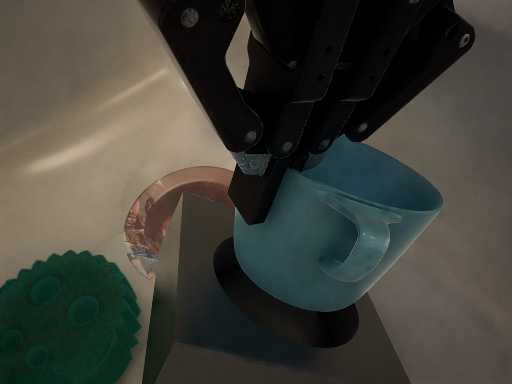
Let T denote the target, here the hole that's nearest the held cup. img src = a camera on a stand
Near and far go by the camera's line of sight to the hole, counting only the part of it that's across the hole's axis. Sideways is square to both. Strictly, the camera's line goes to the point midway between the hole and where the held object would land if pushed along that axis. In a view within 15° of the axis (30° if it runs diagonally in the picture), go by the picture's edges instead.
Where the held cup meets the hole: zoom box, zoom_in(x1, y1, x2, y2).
zoom_in(160, 90, 450, 380)
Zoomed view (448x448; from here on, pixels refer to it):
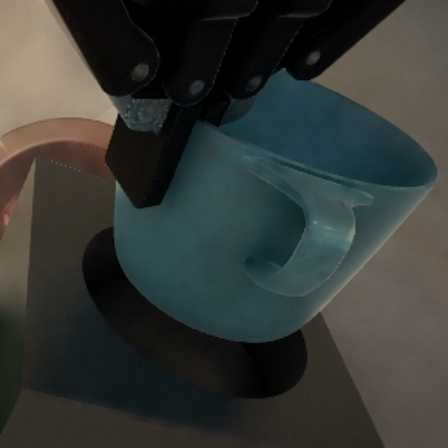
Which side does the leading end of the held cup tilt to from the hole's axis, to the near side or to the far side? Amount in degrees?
near side, 1°
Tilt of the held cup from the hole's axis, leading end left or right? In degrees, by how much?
right, 5°
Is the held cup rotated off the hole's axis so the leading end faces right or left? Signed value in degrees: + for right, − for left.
5
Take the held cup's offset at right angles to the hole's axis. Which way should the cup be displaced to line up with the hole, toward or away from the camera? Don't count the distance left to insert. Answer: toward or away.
toward
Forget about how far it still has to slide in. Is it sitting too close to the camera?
No
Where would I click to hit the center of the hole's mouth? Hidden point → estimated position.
[196, 300]
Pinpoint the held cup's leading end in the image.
[206, 279]
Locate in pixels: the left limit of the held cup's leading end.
[120, 236]
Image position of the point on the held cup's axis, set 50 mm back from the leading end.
[265, 148]
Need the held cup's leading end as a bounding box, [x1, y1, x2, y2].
[116, 225, 297, 345]
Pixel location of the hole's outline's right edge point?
[306, 366]
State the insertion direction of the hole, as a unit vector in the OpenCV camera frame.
[-0.40, 0.82, 0.40]
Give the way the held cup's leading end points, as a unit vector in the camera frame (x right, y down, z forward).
[-0.33, 0.87, 0.37]
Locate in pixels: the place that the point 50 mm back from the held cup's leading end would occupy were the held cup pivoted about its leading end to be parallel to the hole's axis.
[277, 155]
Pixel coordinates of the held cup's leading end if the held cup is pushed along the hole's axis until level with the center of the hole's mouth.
[198, 293]
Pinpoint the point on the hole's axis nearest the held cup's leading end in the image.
[204, 286]
